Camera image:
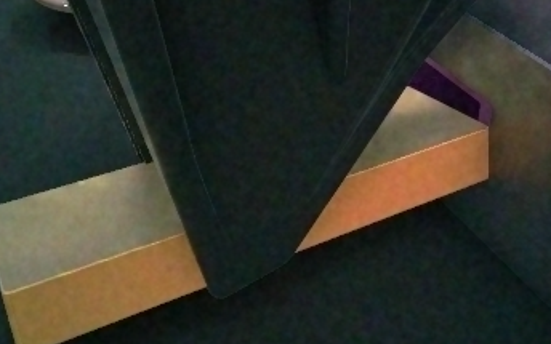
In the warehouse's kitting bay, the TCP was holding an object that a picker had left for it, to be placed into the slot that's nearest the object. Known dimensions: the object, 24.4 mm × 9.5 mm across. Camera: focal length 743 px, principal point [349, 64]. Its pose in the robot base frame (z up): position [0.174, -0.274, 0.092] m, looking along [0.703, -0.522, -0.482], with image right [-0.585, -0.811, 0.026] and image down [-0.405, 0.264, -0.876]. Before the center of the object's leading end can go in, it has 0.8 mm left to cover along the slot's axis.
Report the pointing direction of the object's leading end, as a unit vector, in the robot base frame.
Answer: [-0.10, -1.00, 0.01]
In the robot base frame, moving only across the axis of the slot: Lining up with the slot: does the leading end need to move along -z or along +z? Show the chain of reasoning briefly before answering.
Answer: Move down in the image ≈ -6.5 mm, along [-0.62, 0.07, -0.78]
Move farther from the camera ≈ 2.2 mm, along [0.78, -0.09, -0.62]
z: -6.5 × -0.78 + 2.2 × -0.62 = 3.7 mm
Answer: +z
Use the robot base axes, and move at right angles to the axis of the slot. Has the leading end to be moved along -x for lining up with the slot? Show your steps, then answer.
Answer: Move down in the image ≈ -6.5 mm, along [-0.62, 0.07, -0.78]
Move farther from the camera ≈ 2.2 mm, along [0.78, -0.09, -0.62]
x: -6.5 × -0.62 + 2.2 × 0.78 = 5.7 mm
Answer: no
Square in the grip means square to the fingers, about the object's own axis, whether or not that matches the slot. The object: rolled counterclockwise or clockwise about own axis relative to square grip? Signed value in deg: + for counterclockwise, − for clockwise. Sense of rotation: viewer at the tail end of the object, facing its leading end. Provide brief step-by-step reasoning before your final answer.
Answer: Across its leading end, its midline runs from [446, 104] to [447, 152]
Square in the fingers, that would run from [449, 106] to [444, 150]
So it's rolled about 11° counterclockwise
Answer: 11
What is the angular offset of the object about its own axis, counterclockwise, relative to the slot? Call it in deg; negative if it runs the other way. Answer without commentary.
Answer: 11
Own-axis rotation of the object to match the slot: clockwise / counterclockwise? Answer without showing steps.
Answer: clockwise
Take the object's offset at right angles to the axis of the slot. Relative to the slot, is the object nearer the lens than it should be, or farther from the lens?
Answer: Nearer
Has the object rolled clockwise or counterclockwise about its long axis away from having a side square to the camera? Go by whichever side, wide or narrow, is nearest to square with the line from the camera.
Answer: clockwise
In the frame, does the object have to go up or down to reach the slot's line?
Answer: It has to go up in the frame.
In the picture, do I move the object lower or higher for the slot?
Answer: Move it higher in the picture.
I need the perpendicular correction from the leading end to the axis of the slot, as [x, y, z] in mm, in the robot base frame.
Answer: [5.7, -0.7, 3.7]
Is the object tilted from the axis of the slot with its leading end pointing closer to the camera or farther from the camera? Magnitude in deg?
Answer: 1° farther
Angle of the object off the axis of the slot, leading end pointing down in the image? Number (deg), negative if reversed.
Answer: -1
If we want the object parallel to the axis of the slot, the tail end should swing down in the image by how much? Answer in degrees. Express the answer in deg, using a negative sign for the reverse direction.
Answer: -1
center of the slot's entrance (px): [433, 95]
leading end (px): [446, 128]
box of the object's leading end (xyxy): [407, 85, 491, 178]
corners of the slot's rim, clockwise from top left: [397, 40], [480, 103], [473, 156], [394, 88]
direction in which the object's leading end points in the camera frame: [0.86, -0.23, 0.45]
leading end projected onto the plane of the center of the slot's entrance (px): [450, 127]
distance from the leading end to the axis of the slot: 6.9 mm
